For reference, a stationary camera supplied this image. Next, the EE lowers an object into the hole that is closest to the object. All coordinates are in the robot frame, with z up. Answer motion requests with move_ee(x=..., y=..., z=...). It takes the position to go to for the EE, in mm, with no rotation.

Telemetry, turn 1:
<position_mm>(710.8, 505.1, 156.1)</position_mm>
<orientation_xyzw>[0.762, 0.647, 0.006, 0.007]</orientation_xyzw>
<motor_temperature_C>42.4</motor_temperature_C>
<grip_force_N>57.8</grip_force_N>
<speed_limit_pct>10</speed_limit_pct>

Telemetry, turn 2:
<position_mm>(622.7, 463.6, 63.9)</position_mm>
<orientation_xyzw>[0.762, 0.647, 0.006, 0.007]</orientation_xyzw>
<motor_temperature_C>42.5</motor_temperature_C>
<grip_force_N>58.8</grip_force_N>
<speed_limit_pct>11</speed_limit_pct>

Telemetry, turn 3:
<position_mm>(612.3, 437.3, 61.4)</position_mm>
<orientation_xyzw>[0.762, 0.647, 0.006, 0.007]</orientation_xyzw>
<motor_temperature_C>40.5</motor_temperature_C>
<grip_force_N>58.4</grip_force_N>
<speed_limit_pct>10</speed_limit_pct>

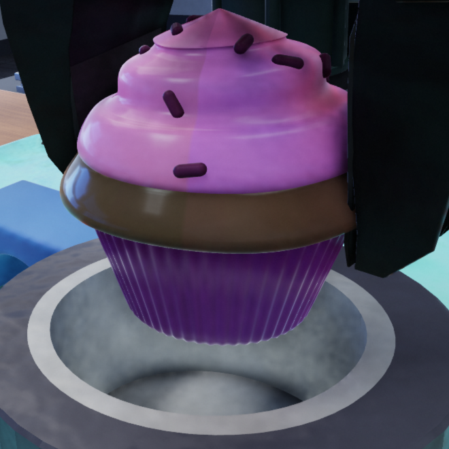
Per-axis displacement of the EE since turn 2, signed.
(-10.4, -26.3, -2.5)
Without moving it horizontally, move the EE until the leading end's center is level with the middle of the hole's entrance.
move_ee(x=612.3, y=437.3, z=58.5)
